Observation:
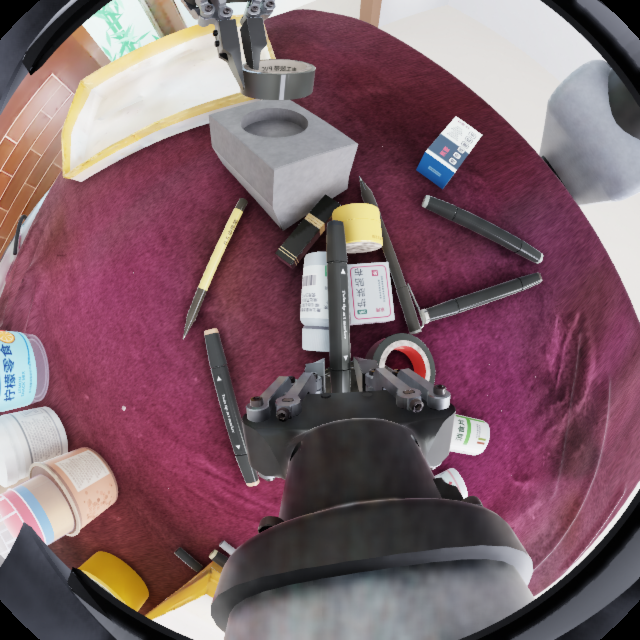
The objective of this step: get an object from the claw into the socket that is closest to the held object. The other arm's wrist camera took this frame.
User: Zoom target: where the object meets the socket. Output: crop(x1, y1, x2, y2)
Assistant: crop(200, 30, 340, 170)
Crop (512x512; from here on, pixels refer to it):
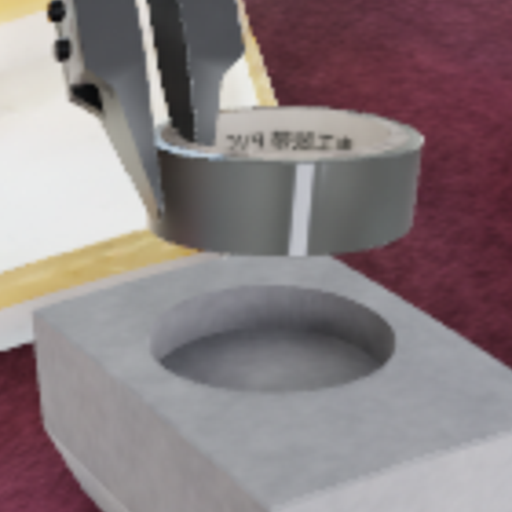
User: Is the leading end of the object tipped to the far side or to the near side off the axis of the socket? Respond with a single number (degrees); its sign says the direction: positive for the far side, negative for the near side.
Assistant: -4
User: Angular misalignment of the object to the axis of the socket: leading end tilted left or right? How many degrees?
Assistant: Right, 1°
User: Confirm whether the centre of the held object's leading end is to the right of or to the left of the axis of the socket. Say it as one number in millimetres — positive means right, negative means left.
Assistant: -0.1
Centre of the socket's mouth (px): (271,334)
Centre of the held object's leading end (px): (279,218)
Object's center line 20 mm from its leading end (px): (284,136)
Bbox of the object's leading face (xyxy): [147, 185, 411, 259]
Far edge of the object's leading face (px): (282,185)
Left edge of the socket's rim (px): (147,334)
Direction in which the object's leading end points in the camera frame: [-0.12, 0.46, 0.88]
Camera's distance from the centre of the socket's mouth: 26.8 cm
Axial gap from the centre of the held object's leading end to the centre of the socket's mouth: 30.6 mm
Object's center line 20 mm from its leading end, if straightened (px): (286,137)
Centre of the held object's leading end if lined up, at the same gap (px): (279,219)
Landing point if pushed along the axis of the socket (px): (271,332)
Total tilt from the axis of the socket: 4°
